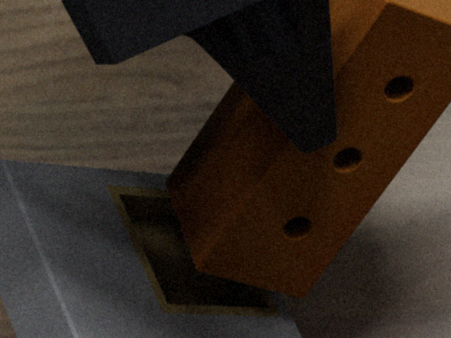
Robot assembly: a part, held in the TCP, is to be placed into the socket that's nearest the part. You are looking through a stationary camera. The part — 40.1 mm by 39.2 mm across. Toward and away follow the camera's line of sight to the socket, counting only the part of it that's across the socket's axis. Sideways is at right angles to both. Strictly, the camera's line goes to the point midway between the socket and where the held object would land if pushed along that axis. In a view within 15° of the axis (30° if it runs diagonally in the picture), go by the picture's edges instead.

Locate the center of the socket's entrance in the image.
[193, 251]

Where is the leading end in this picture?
[233, 241]

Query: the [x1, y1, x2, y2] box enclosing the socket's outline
[118, 194, 268, 307]

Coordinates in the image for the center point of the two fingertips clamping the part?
[318, 108]

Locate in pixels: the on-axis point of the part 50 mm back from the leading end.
[319, 119]

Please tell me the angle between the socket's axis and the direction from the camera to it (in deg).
54°

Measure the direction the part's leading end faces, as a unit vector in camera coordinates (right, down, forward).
[-0.51, 0.72, 0.48]

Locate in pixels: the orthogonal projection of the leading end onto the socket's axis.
[207, 235]

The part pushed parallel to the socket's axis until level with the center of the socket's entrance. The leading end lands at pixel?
[219, 256]

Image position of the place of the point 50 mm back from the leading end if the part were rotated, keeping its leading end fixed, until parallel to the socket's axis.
[327, 137]

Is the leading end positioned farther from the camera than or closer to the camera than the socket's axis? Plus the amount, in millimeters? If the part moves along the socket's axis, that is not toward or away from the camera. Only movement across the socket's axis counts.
Farther, 7 mm

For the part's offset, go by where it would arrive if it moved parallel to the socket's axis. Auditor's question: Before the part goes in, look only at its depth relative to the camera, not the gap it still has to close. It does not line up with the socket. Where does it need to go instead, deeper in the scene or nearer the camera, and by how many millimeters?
Nearer the camera, 7 mm

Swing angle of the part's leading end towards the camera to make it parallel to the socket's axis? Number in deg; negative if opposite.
-6

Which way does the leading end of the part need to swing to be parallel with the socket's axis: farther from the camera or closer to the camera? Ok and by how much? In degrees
Farther, 6°

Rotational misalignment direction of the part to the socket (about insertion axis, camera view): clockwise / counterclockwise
clockwise

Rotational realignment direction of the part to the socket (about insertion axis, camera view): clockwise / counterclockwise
counterclockwise

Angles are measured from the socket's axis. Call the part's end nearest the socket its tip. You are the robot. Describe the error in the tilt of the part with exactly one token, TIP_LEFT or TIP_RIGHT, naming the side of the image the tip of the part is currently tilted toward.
TIP_RIGHT

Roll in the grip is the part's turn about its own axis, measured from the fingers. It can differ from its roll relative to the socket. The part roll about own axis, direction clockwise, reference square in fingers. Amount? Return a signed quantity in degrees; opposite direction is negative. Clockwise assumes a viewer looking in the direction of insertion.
-19

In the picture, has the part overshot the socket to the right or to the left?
It has overshot to the right.

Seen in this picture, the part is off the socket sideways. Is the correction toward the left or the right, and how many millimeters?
Toward the left, 7 mm
